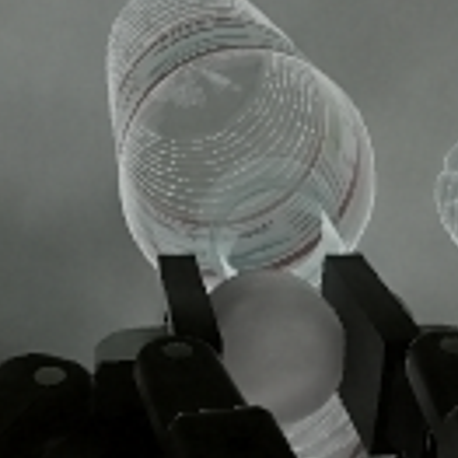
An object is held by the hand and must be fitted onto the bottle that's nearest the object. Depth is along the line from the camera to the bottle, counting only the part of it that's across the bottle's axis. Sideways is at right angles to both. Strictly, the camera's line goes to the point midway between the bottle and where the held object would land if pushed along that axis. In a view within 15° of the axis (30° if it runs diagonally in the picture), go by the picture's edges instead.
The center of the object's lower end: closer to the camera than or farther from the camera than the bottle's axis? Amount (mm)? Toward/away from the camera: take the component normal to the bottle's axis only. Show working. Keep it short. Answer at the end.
Leading end at [262, 339], bottle at [275, 242]
Gap along the axis ≈ 25.7 mm
Pushed straight on, it lands at [239, 277]
Its miss has a component of 18.3 px farther from the camera
Scale that way ≈ 4.16 px/mm
Offset = 18.3 / 4.16 = 4.4 mm
So: 4.4 mm farther
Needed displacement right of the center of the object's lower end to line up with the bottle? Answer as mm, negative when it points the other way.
9.8
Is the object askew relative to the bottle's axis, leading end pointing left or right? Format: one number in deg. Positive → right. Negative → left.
-5
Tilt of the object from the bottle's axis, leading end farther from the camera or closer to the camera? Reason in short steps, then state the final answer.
Leading end at [262, 339]
10 mm back along its center line: [273, 357]
If it were straight, that would be at [272, 368]
The difference has a component of 9.2 px closer to the camera
At about 4.7 px/mm, that's 9.2 / 4.7 = 2.0 mm
Its back end leans asin(2.0 / 10) = 12° that way, so its leading end points farther from the camera
So: Farther
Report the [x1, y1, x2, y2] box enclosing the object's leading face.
[189, 268, 334, 407]
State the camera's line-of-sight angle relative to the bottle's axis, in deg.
28
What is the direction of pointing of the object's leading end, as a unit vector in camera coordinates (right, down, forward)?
[-0.07, -0.24, 0.97]
